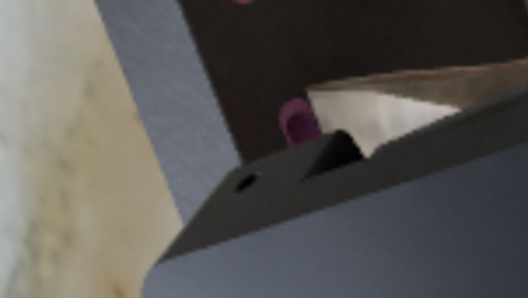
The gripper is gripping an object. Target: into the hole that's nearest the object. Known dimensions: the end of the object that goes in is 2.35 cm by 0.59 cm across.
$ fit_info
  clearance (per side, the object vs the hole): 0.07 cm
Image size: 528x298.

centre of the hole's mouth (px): [317, 170]
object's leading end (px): [328, 142]
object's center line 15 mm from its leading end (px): [373, 135]
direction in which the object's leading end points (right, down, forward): [-0.58, 0.25, 0.78]
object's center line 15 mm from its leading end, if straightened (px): [380, 135]
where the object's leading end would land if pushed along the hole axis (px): [312, 145]

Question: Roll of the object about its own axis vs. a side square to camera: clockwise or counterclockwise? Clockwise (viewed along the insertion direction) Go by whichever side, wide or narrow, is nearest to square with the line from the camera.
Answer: counterclockwise

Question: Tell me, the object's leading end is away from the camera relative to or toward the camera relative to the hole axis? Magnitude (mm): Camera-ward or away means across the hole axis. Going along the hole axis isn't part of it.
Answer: 0.5 mm toward

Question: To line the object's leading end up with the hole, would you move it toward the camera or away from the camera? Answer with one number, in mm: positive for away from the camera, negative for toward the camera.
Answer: +0.5

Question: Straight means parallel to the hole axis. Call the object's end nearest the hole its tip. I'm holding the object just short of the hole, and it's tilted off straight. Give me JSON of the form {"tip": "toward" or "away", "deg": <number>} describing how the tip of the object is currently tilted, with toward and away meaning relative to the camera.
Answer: {"tip": "away", "deg": 7}

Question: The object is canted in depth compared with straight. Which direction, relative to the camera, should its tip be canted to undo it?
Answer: Toward the camera
